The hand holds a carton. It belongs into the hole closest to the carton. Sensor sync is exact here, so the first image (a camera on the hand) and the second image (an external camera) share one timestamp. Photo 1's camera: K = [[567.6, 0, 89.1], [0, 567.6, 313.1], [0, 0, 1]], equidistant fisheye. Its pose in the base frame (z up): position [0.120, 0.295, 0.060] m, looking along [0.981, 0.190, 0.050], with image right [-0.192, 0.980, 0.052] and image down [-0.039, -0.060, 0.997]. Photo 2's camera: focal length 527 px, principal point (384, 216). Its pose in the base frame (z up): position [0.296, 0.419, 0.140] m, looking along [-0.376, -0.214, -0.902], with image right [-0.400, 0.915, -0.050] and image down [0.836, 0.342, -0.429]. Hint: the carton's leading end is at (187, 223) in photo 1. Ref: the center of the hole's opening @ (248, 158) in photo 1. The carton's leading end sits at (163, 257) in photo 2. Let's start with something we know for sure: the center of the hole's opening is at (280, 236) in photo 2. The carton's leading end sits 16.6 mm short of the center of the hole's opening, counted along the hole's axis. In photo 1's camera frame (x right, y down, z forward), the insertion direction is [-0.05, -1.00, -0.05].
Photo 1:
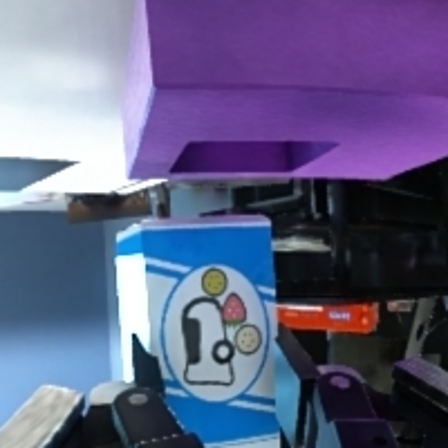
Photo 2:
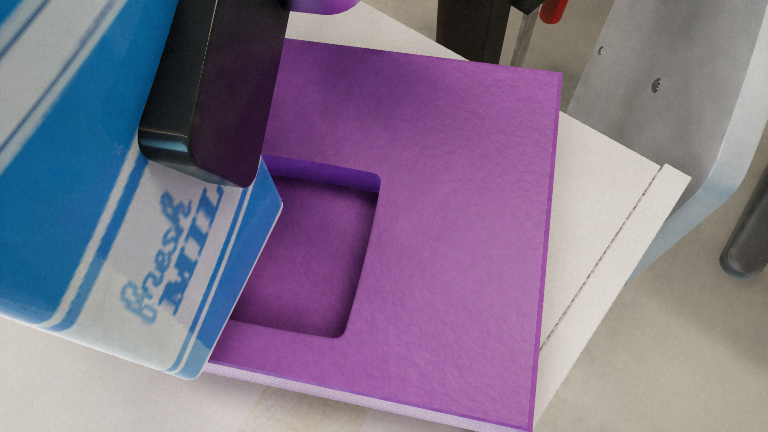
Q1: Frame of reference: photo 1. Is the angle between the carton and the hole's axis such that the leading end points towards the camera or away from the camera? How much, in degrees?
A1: towards, 1°
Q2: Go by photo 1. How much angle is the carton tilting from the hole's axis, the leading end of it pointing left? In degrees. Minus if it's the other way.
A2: 1
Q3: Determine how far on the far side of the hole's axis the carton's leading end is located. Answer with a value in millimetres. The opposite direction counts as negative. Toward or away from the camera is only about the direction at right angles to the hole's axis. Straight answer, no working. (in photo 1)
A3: 11.0
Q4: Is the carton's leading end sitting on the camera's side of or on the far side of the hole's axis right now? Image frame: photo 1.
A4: far side
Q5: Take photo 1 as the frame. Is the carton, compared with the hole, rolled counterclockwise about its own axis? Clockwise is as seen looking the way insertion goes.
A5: no
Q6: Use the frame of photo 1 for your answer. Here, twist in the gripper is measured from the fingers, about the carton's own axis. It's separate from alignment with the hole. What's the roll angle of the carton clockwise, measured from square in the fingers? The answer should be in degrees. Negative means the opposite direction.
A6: 9
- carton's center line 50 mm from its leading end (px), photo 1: (198, 385)
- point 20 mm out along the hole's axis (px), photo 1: (253, 227)
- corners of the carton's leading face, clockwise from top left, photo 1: (115, 232), (141, 218), (270, 213), (222, 226)
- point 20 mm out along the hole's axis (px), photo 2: (258, 198)
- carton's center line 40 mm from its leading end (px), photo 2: (40, 153)
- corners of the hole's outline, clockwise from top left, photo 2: (227, 148), (385, 173), (344, 343), (165, 306)
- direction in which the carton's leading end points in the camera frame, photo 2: [0.03, 0.42, 0.91]
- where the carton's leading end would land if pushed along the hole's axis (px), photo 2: (193, 283)
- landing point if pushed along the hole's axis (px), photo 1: (184, 169)
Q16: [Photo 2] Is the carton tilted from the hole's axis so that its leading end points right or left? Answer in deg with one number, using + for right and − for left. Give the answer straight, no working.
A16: -1
